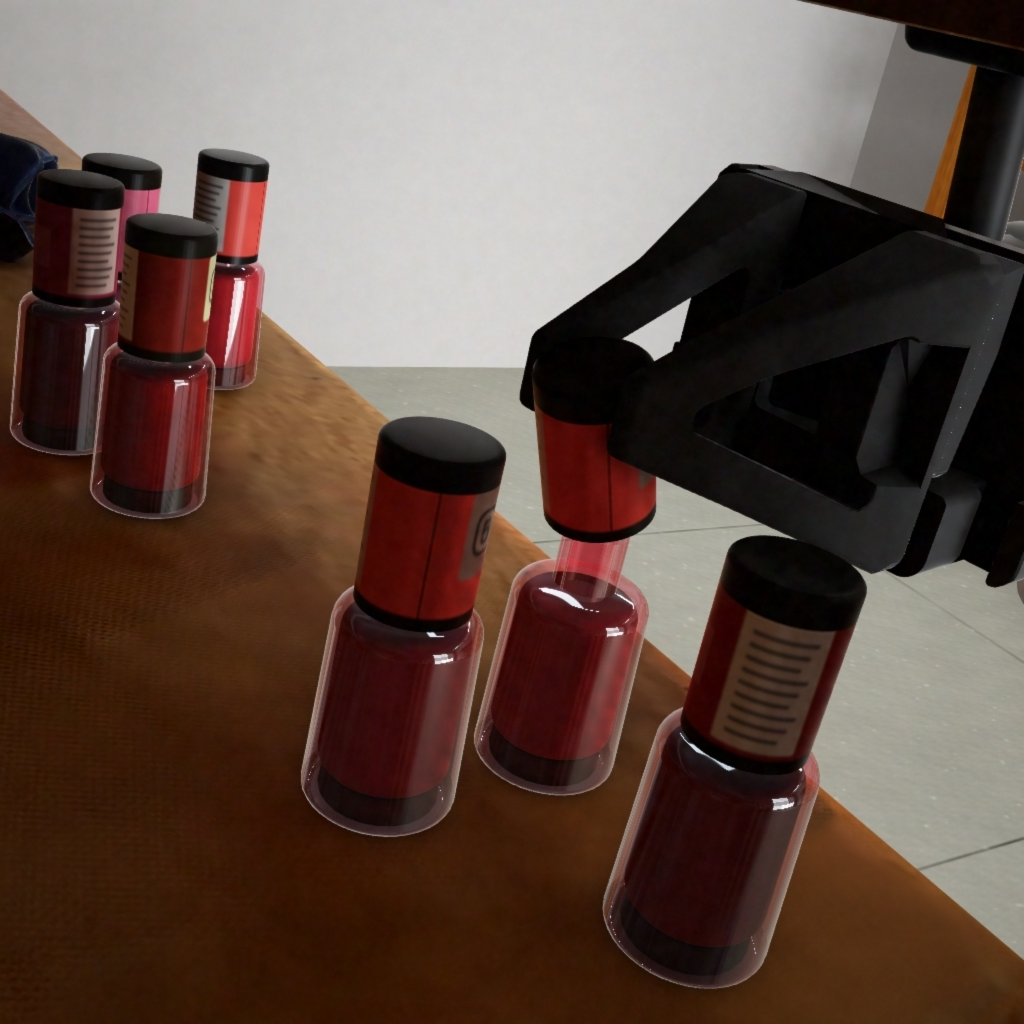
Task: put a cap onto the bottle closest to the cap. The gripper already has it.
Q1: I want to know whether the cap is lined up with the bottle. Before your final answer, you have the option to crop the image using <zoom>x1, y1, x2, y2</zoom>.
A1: <zoom>430, 280, 760, 610</zoom>
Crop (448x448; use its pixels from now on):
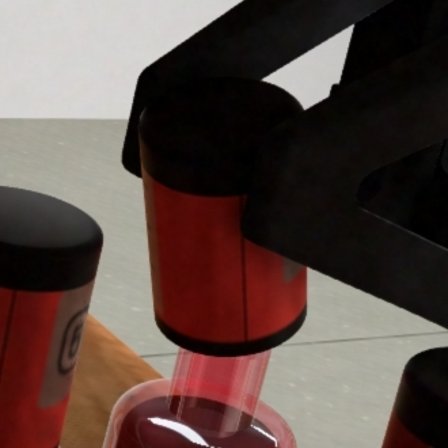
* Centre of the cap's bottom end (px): [230, 309]
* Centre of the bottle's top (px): [227, 338]
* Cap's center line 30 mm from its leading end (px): [222, 127]
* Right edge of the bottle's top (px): [272, 349]
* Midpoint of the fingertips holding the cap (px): [193, 154]
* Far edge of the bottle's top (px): [231, 321]
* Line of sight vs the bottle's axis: 67°
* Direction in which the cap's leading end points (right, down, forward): [0.08, 0.79, 0.60]
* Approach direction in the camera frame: [-0.19, 0.90, 0.39]
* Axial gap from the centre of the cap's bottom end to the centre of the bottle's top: 4.5 mm
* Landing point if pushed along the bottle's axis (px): [223, 337]
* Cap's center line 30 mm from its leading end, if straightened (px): [279, 108]

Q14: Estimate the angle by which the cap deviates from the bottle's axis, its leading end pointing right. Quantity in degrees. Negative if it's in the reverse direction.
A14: +13

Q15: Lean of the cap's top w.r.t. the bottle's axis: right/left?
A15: Left

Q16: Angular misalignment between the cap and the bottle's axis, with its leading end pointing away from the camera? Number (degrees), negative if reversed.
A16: +16

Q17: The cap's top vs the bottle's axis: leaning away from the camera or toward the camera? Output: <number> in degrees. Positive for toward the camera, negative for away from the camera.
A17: +16
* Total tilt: 21°
